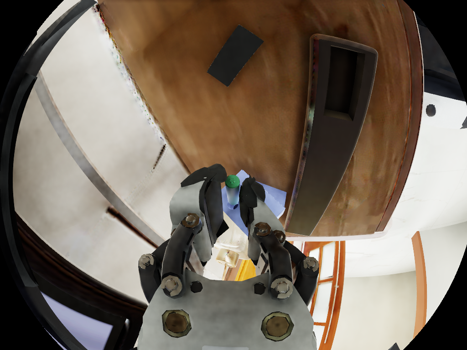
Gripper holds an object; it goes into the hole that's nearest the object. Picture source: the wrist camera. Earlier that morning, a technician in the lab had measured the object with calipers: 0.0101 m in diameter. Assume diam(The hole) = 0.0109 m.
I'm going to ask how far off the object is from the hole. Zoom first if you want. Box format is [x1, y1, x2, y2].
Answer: [180, 150, 280, 250]
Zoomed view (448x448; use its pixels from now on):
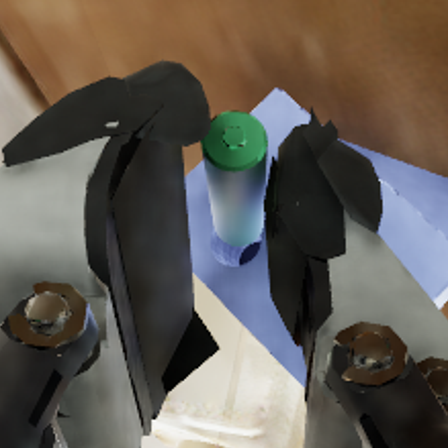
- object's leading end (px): (238, 223)
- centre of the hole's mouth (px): (235, 240)
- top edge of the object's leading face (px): (238, 200)
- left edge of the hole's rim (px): (209, 241)
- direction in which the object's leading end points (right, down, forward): [0.02, 0.43, 0.90]
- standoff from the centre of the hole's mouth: 2.9 mm
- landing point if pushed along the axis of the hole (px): (241, 226)
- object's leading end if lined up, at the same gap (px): (232, 237)
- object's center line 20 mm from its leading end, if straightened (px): (213, 199)
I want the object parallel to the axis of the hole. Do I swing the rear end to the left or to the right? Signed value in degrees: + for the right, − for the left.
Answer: -12.1
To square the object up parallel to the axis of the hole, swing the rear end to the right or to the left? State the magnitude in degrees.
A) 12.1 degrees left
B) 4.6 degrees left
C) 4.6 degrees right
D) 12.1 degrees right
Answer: A
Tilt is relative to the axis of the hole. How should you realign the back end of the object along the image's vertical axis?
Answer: Tilt it down
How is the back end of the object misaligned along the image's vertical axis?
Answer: Tilted up
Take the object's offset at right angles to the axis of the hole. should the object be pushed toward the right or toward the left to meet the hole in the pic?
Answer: toward the left
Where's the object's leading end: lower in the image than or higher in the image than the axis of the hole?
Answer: higher
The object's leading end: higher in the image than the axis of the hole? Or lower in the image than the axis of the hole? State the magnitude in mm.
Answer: 3.0 mm higher
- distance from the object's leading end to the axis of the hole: 3.3 mm
